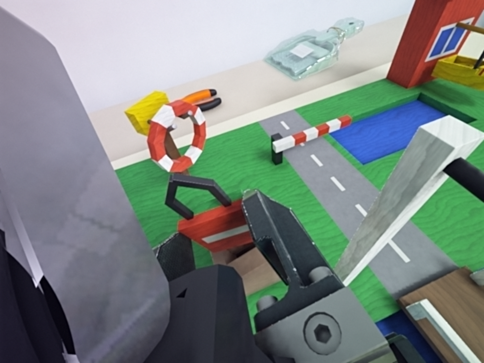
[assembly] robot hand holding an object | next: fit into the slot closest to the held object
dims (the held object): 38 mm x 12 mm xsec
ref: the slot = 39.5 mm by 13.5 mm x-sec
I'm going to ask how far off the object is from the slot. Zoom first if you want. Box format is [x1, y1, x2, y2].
[110, 140, 300, 330]
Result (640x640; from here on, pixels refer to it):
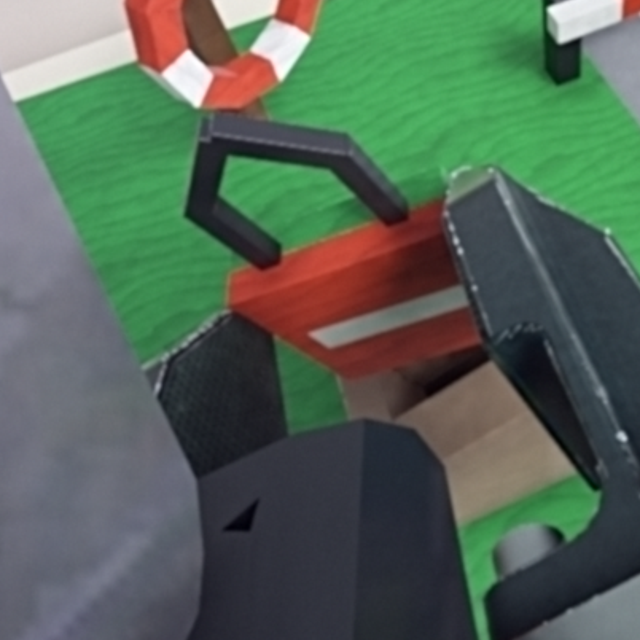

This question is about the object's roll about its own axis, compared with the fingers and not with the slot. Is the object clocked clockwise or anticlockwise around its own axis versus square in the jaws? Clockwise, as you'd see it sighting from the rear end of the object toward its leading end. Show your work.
Across its leading end, its midline runs from [347, 352] to [528, 297]
Square in the fingers, that would run from [350, 372] to [521, 278]
So it's rolled about 12° clockwise
Final answer: clockwise

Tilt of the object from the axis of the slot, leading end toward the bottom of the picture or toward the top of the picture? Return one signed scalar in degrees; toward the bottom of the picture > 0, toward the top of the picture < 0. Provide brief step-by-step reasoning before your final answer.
Leading end at [434, 325]
50 mm back along its center line: [288, 196]
If it were straight, that would be at [268, 222]
The difference has a component of 32.5 px toward the top of the picture
At about 7.33 px/mm, that's 32.5 / 7.33 = 4.4 mm
Its rear end leans asin(4.4 / 50) = 5° that way, so its leading end points toward the bottom of the picture
Final answer: +5

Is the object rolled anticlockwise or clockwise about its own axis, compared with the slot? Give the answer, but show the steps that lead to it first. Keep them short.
Across its leading end, its midline runs from [347, 352] to [528, 297]
Matched to the slot, that would run from [351, 373] to [520, 276]
So it's rolled about 14° clockwise
Final answer: clockwise

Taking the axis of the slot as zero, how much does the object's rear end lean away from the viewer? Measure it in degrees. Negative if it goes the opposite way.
0

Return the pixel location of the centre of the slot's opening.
[460, 343]

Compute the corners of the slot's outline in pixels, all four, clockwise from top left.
[372, 362], [527, 266], [556, 321], [391, 421]

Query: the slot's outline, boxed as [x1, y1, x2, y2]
[372, 266, 556, 421]

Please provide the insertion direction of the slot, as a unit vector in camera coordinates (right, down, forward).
[0.45, 0.48, 0.75]

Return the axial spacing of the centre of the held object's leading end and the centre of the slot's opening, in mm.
12.6

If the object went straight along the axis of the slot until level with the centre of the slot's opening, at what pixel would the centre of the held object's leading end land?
[463, 343]

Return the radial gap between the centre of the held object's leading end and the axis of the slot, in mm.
0.8
